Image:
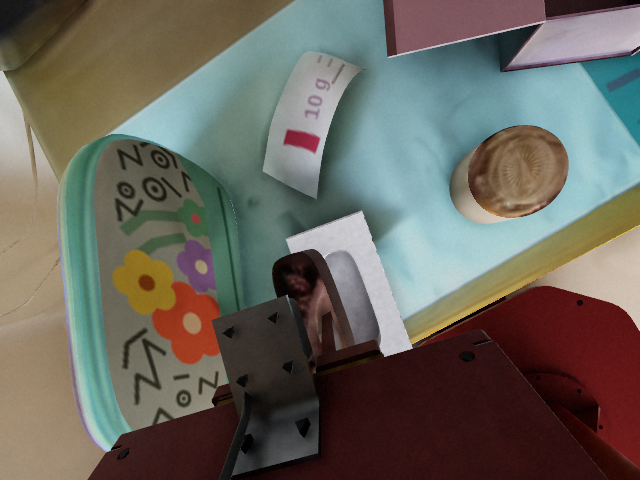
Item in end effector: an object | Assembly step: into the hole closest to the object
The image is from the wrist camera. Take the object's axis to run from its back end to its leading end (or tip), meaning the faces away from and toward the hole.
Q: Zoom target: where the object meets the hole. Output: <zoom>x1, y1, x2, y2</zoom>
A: <zoom>230, 180, 440, 390</zoom>
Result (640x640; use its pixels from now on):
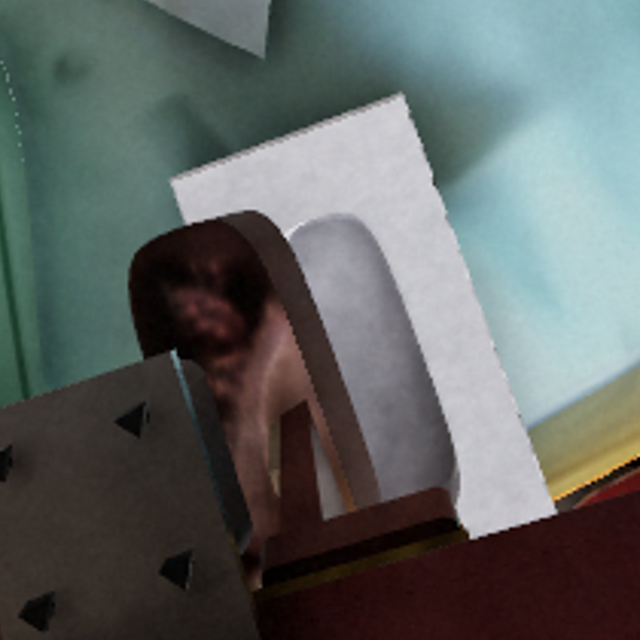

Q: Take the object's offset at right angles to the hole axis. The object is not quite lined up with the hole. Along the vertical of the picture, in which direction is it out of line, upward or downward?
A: Upward

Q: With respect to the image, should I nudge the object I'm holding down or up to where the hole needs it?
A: down

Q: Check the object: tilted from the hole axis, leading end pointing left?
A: no

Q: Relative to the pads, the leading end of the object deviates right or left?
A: right

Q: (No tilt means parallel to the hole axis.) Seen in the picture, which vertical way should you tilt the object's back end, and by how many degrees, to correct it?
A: Up, 1.7°

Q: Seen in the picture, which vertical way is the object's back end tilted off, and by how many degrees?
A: Down, 1.7°
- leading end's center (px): [280, 390]
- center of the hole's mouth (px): [367, 370]
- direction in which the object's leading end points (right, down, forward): [0.15, -0.02, 0.99]
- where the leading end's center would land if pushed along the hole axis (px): [296, 361]
